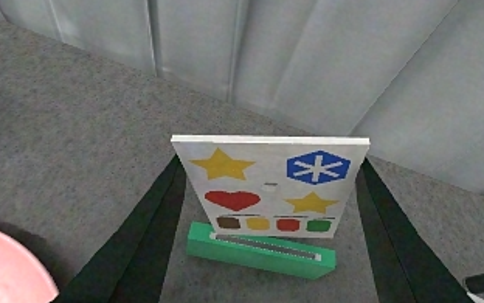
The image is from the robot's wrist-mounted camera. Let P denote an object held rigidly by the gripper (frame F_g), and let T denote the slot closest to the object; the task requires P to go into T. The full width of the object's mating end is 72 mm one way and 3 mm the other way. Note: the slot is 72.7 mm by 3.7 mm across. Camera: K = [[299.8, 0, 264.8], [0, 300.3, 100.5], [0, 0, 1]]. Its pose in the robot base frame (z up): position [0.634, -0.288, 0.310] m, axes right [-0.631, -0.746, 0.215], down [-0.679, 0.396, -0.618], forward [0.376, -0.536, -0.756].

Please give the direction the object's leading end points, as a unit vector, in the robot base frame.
[-0.19, -0.17, -0.97]

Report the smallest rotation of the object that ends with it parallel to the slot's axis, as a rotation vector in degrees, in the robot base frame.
[10, -11, 0]

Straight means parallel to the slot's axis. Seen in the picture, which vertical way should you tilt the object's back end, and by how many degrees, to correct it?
Down, 2°

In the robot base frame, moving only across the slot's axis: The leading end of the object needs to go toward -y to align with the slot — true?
yes

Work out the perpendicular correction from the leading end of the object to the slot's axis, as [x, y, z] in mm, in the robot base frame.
[-1.4, -2.3, 0.0]

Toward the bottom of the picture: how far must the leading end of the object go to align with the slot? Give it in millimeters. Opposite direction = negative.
-0.4

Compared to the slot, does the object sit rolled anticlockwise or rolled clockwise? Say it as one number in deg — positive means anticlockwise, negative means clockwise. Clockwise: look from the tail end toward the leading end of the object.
+5

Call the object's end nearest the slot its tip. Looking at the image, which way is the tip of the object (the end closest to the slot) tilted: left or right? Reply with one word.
right

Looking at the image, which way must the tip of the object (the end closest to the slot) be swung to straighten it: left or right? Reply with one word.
left
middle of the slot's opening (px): (266, 246)
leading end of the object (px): (273, 233)
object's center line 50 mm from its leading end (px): (271, 200)
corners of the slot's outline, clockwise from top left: (216, 233), (315, 253), (315, 259), (215, 239)
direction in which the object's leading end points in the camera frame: [0.04, 0.66, 0.75]

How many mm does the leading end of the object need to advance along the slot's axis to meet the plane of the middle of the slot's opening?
Unclear from this far: probably 15 to 40 mm. A closer look would settle it.
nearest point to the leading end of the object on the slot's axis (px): (277, 233)
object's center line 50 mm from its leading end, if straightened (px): (297, 205)
